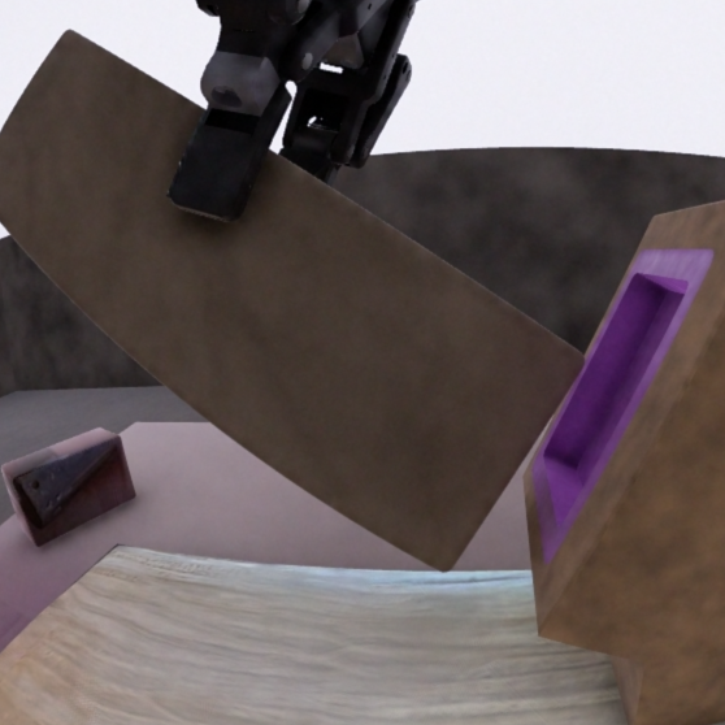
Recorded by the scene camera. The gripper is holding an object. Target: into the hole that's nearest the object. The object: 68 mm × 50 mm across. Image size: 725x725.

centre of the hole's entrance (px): (602, 385)
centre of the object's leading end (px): (507, 453)
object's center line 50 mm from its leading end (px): (363, 360)
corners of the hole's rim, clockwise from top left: (634, 272), (691, 281), (558, 530), (542, 453)
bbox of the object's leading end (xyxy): [448, 356, 591, 578]
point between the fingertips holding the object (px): (238, 243)
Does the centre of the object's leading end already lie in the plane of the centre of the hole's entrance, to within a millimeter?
no
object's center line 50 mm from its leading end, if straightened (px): (352, 383)
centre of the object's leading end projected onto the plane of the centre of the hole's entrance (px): (555, 472)
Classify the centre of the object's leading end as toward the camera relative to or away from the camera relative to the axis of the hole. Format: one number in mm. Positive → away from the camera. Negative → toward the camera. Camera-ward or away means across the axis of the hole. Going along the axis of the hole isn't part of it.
9.0
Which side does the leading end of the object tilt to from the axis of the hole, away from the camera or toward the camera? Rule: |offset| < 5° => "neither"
neither
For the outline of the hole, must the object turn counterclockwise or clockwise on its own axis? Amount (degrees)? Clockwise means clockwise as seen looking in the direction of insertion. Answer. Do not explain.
clockwise, 12°
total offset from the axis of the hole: 30.5 mm
